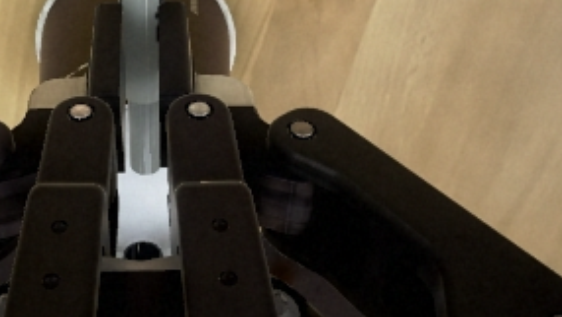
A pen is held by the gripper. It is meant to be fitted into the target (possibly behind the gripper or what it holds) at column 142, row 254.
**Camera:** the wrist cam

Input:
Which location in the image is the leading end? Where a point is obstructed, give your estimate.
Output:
x=145, y=163
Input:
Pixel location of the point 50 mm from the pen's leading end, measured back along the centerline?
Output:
x=142, y=15
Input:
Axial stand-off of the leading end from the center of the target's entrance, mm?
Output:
35.2 mm
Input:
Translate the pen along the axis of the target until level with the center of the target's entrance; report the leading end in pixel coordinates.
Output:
x=149, y=264
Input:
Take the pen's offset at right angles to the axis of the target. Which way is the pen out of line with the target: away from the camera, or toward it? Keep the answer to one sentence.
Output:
It is out of line toward the camera.
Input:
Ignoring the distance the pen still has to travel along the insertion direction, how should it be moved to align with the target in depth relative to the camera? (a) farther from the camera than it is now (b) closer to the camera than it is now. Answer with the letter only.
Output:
a
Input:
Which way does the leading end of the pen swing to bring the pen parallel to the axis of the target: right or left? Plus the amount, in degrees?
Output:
0 degrees
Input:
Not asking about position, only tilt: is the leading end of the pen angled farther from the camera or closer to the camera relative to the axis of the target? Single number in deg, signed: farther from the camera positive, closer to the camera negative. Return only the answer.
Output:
+11
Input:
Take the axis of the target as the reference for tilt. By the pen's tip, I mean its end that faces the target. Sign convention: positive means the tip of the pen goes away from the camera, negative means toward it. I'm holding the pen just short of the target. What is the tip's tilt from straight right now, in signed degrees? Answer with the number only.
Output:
11
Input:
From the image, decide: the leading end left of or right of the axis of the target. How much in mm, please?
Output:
Right, 1.9 mm
